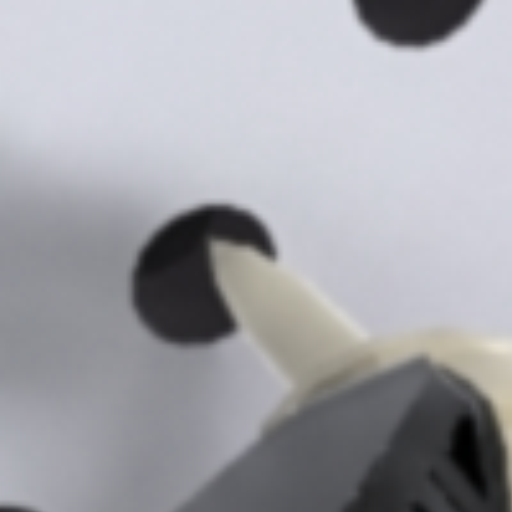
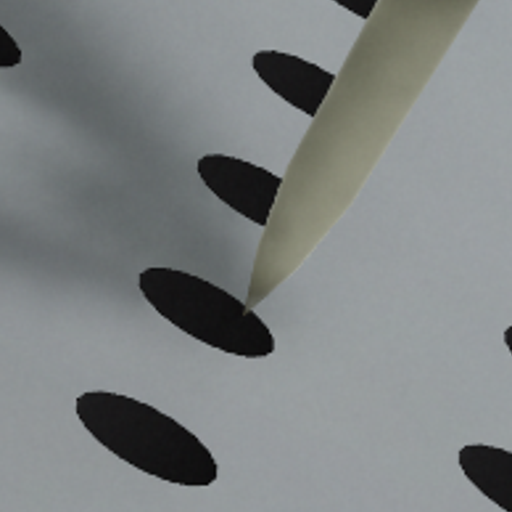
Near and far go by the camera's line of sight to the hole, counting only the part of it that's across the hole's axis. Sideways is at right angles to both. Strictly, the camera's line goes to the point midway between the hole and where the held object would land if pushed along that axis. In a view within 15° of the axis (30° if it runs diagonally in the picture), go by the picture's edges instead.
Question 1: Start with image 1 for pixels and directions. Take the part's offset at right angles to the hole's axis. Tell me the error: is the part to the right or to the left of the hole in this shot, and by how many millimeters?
To the right, 2 millimeters
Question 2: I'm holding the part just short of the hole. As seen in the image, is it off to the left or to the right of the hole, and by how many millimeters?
To the right, 2 mm
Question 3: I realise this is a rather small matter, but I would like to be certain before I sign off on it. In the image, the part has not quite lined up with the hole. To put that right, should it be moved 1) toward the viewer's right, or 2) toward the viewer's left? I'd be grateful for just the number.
2
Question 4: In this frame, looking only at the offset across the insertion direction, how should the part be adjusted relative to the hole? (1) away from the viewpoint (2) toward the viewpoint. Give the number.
1
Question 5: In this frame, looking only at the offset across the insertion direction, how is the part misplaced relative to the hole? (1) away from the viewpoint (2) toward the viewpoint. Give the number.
2
